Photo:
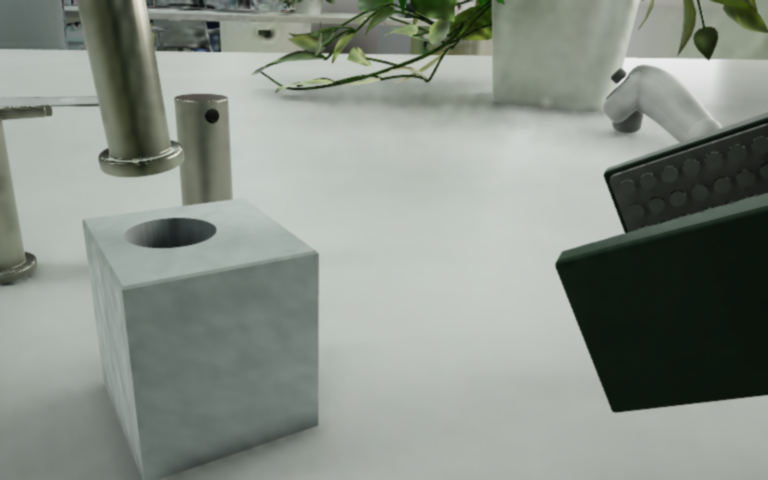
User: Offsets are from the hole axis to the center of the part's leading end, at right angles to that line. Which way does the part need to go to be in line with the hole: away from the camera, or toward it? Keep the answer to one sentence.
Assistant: It needs to go away from the camera.
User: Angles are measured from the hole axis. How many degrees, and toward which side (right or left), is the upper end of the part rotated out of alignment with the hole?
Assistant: 5° to the left
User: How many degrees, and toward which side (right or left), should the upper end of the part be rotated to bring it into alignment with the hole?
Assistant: 5° to the right
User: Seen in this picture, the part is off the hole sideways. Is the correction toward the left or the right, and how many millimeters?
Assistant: Toward the right, 5 mm
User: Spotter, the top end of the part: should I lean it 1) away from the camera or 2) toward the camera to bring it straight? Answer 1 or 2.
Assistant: 1
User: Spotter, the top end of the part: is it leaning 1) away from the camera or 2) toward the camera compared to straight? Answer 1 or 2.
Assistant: 2
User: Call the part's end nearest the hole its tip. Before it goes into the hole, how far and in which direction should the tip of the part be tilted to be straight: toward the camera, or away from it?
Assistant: 4° toward the camera
